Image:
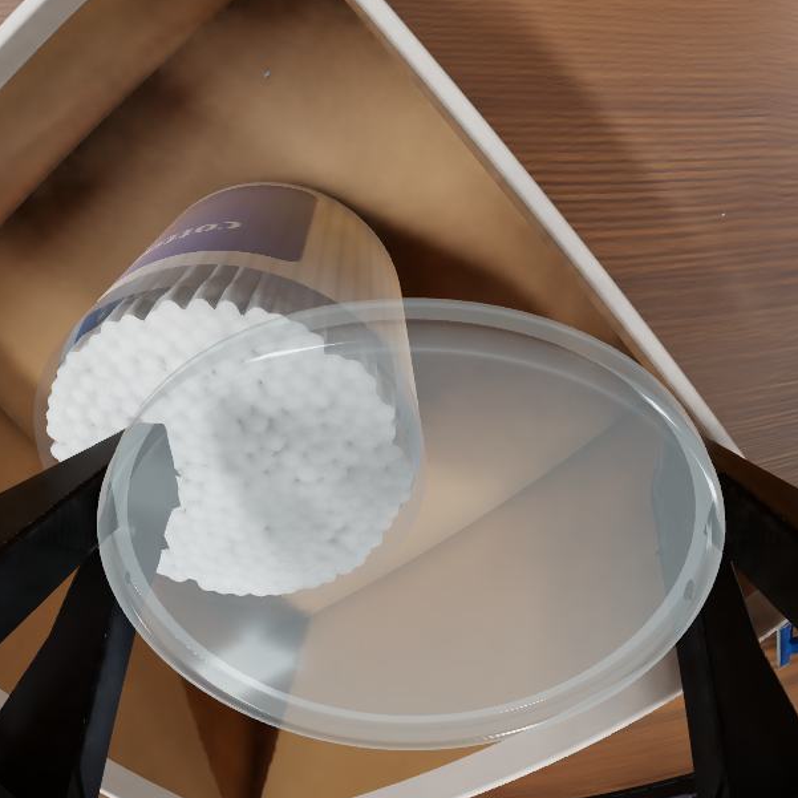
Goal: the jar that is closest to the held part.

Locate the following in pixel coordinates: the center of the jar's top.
[221, 471]
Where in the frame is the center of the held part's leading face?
[410, 572]
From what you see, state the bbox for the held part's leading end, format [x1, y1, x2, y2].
[111, 298, 712, 722]
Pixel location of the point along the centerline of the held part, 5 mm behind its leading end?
[410, 599]
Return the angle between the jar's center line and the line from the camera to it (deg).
39.0
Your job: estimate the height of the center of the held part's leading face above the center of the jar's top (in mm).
37
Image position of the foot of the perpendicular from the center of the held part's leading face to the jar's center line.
[179, 616]
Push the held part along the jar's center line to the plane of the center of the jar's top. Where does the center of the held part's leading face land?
[397, 425]
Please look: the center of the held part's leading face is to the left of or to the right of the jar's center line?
Right
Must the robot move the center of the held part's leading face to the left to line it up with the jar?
Yes
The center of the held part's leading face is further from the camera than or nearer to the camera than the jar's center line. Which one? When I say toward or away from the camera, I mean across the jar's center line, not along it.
Nearer
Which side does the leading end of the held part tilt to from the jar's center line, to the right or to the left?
Right
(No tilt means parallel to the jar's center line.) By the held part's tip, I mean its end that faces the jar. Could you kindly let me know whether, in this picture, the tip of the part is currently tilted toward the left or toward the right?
The tip is tilted toward the right.
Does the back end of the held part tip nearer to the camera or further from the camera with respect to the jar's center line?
Further
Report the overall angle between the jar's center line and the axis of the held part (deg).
4.2
